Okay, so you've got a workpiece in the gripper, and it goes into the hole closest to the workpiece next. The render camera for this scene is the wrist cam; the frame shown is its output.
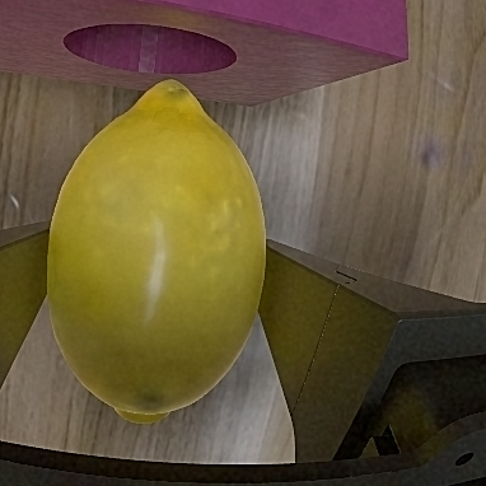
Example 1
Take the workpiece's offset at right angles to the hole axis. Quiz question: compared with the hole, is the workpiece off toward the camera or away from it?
Away from it

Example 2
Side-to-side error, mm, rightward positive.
6 mm

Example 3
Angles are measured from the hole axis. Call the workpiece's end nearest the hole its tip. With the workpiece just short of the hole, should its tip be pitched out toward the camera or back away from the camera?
Back away from the camera

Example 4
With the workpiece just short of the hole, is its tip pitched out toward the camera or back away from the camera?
Out toward the camera

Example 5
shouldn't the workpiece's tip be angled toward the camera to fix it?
no
